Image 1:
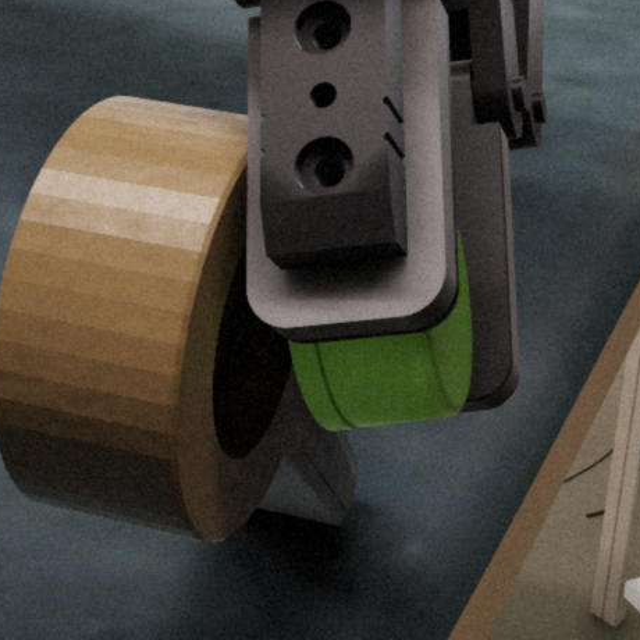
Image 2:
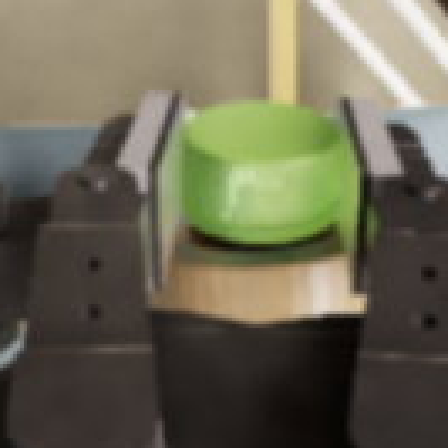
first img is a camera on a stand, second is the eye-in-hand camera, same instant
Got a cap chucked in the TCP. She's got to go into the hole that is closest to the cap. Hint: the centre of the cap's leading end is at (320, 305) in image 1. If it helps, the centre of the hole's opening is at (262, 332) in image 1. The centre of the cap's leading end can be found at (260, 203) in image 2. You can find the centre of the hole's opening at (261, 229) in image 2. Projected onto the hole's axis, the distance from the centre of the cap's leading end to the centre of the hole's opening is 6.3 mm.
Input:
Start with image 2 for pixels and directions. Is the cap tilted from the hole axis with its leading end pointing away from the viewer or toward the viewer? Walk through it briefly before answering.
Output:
If it were straight, the cap would be seen about 77° from end-on
It's seen about 61° from end-on
Its tail end leans 77 - 61 = 16° toward the viewer, so its leading end points away from the viewer
=> Away
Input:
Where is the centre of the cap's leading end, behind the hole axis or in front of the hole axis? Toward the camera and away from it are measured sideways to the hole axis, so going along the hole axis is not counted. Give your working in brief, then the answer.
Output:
Image 2: leading end at (260, 203), hole at (261, 229)
Image 1: leading end at (320, 305), hole at (262, 332)
Let g be the gap along the axis, d the offset away from image 2's camera, and s the offset to the right in image 2
s ≈ 0.1 mm
In image 2 it looks 4.9 mm out along the axis: 0.97 g + 0.25 d = 4.9
In image 1 it looks -4.6 mm across the axis (down is positive): 0.98 d - 0.19 s = -4.6
Solving: g = 6.3 mm, d = -4.7 mm
=> In front
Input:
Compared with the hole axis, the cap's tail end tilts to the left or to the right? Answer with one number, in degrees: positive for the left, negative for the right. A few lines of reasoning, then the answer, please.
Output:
Leading end at (260, 203)
10 mm back along its center line: (261, 156)
If it were straight, that would be at (257, 152)
The difference has a component of 4.0 px to the right
At about 5.39 px/mm, that's 4.0 / 5.39 = 0.7 mm
Its tail end leans asin(0.7 / 10) = 4° that way, so its leading end points to the left
=> -4
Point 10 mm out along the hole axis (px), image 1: (340, 348)
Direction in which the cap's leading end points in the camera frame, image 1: [-0.97, 0.12, 0.23]
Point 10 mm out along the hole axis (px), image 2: (258, 180)
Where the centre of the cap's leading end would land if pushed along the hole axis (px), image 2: (262, 235)
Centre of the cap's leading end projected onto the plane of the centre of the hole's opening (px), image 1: (271, 296)
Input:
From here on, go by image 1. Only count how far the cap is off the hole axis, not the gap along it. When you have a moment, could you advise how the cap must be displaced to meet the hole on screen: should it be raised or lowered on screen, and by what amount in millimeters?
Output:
Lowered, 4.6 mm
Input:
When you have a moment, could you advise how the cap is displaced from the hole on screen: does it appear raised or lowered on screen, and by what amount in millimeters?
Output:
Raised, 4.6 mm
